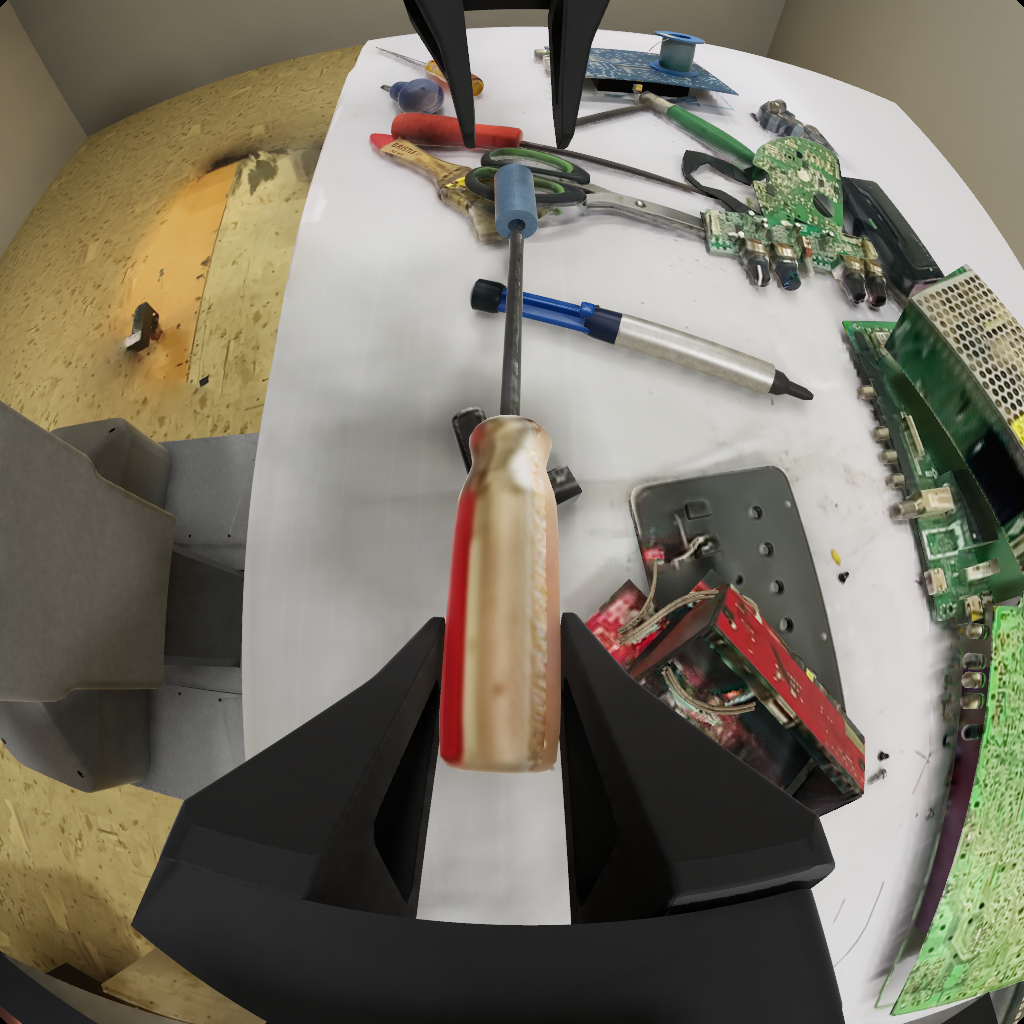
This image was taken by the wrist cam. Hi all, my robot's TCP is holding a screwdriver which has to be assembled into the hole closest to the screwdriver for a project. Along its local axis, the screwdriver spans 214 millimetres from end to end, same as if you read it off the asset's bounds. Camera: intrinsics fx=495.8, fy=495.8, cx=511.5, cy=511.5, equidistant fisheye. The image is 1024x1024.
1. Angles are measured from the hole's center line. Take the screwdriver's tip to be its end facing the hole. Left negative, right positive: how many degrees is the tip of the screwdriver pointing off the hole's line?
3°
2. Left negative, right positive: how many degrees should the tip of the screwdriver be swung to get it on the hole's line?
-3°
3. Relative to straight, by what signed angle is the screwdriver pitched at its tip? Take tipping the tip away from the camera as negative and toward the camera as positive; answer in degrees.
-13°
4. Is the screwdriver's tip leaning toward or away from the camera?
It's leaning away from the camera.
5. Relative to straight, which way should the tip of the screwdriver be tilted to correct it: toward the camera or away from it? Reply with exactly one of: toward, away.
toward
